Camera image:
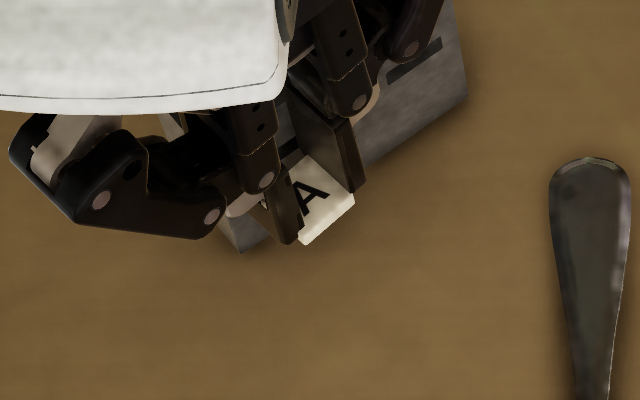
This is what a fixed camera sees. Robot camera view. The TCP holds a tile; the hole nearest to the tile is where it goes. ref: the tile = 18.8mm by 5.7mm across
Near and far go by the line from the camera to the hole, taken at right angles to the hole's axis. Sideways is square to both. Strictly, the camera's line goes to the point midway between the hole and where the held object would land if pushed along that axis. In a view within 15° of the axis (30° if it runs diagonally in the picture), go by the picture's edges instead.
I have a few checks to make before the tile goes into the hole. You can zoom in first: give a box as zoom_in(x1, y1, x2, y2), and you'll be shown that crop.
zoom_in(160, 80, 350, 270)
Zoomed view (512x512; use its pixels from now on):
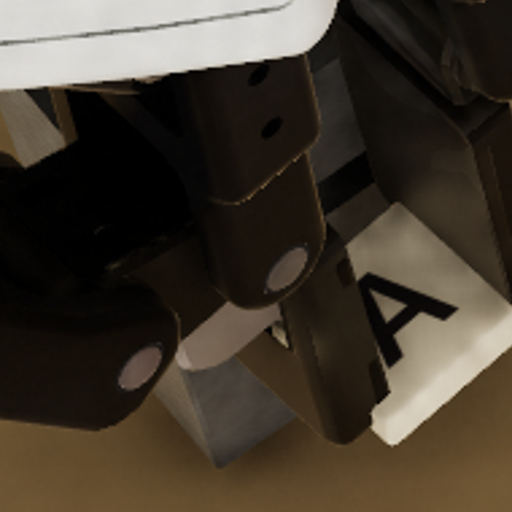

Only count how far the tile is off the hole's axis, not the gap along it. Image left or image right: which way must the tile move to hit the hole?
Image right

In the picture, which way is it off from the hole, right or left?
left

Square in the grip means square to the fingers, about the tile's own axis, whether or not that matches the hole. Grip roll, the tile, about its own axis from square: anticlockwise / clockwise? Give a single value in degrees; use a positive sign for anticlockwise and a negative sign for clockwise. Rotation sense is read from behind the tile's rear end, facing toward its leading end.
0

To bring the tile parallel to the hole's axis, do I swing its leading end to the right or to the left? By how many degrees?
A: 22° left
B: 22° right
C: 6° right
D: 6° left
C

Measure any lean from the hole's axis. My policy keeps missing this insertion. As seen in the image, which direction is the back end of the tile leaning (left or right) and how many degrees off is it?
Right, 6 degrees
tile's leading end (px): (335, 267)
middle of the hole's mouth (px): (367, 168)
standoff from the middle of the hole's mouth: 7.1 mm
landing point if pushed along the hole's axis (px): (296, 222)
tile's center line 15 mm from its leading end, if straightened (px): (419, 365)
